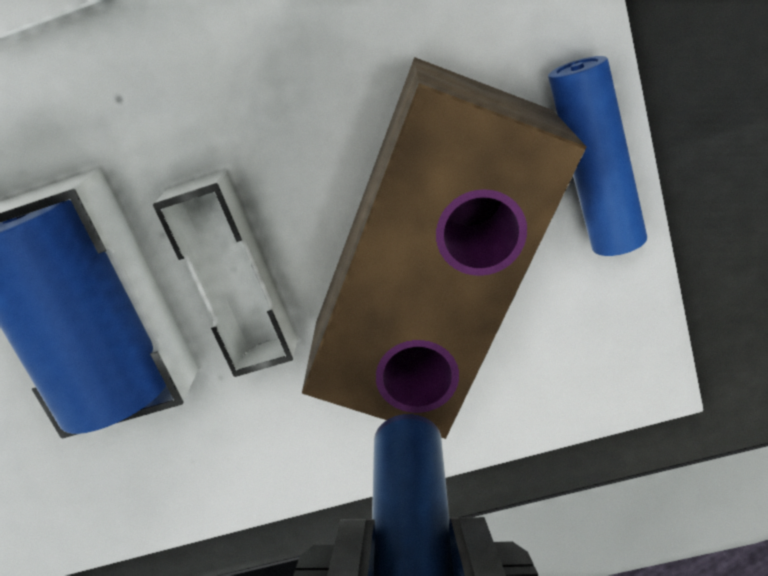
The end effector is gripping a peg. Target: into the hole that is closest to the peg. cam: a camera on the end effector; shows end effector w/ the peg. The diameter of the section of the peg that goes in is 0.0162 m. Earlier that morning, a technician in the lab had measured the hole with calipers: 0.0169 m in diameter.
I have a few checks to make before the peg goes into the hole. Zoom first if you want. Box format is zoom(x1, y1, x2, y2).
zoom(250, 256, 570, 576)
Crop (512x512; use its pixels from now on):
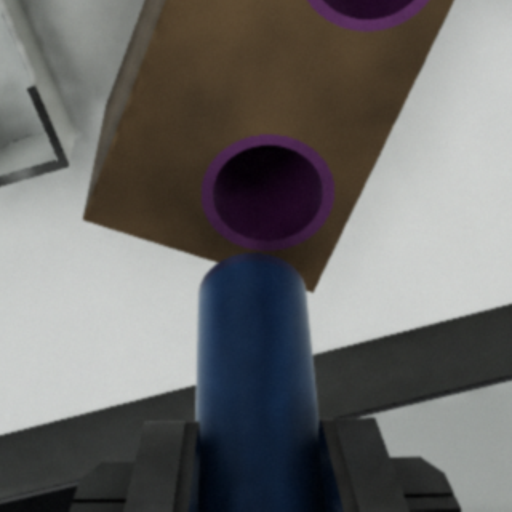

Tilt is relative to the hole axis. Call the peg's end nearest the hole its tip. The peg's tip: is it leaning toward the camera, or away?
toward

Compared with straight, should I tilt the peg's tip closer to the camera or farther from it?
Farther from the camera.

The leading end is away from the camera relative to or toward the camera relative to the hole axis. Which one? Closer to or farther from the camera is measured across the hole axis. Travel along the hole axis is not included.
away

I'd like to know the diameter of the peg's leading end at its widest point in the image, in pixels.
108 px

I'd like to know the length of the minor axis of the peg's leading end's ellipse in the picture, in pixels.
85 px

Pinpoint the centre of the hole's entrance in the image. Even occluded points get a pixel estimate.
(267, 193)

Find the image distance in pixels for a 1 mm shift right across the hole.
6.5

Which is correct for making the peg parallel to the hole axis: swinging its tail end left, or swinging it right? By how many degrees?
left, 1°

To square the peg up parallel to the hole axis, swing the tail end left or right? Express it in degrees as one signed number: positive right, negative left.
-1

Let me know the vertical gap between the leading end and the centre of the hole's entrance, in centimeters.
1.17 cm

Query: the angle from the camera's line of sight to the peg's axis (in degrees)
39°

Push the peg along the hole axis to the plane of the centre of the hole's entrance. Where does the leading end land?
(251, 250)

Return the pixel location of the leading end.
(252, 294)
